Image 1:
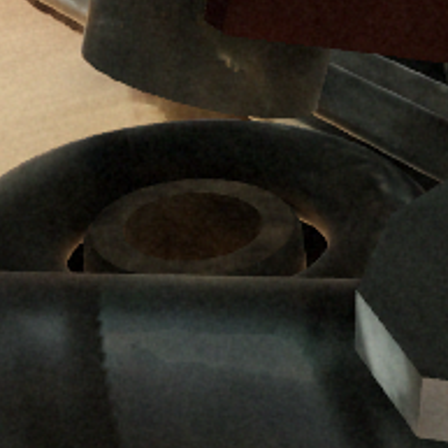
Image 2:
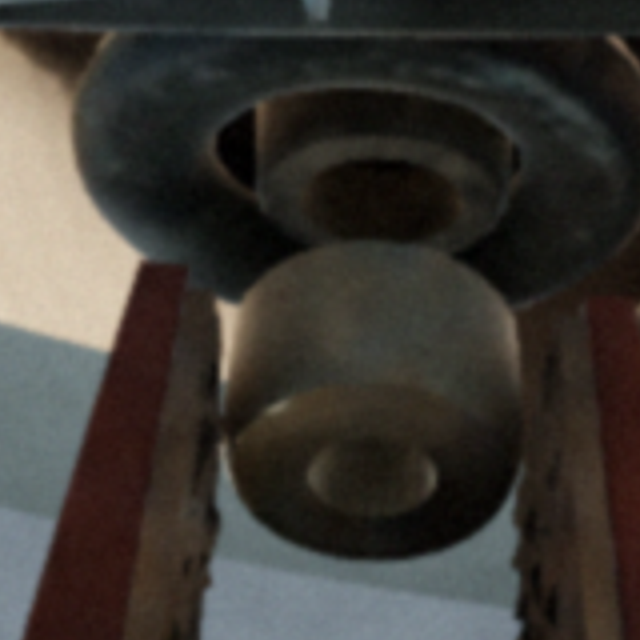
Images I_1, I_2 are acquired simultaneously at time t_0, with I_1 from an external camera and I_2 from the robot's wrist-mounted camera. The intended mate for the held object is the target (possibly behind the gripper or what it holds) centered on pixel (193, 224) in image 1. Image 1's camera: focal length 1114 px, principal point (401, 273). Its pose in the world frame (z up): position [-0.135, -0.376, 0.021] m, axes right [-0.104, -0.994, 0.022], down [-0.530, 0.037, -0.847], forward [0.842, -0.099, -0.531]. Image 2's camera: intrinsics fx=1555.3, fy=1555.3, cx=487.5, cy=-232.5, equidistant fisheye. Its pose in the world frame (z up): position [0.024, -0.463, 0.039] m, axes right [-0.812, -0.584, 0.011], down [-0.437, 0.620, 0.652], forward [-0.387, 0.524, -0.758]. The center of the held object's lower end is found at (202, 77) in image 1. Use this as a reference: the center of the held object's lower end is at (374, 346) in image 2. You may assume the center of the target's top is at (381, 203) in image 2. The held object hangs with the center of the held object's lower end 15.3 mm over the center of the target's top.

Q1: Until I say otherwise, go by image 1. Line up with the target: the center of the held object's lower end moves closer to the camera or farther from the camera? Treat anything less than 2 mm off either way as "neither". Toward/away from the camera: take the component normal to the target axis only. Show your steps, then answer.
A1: Image 1: leading end at (202, 77), target at (193, 224)
Image 2: leading end at (374, 346), target at (381, 203)
Let g be the gap along the axis, d the offset away from image 1's camera, and s the offset to the right in image 1
s ≈ 2.0 mm
In image 1 it looks 13.9 mm out along the axis: 0.87 g + 0.49 d = 13.9
In image 2 it looks -0.2 mm across the axis (right is positive): -0.89 d + 0.45 s = -0.2
Solving: g = 15.3 mm, d = 1.2 mm
So: neither
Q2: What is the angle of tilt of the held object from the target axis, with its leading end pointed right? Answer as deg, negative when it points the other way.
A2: -16
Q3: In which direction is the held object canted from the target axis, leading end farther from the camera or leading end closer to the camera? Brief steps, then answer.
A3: If it were straight, the held object would be seen about 68° from end-on
It's seen about 76° from end-on
Its tail end leans 76 - 68 = 8° farther from the camera, so its leading end points closer to the camera
So: closer
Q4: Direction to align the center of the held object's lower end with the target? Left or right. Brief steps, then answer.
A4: Leading end at (202, 77), target at (193, 224)
Gap along the axis ≈ 15.3 mm
Pushed straight on, it lands at (213, 217)
Its miss has a component of 19.7 px right
Scale that way ≈ 9.97 px/mm
Offset = 19.7 / 9.97 = 2.0 mm
So: left
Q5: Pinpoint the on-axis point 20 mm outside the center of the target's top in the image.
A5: (177, 34)
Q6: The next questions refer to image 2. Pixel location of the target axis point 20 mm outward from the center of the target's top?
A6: (374, 411)
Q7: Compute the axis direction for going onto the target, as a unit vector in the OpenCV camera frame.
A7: [-0.01, -0.65, 0.76]
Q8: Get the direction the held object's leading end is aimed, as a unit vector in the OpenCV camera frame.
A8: [-0.04, -0.39, 0.92]
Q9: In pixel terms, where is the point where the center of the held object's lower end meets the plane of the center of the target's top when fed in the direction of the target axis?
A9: (380, 189)
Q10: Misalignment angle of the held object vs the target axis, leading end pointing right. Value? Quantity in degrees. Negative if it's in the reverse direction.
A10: -1
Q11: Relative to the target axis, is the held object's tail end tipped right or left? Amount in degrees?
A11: 1 degree right
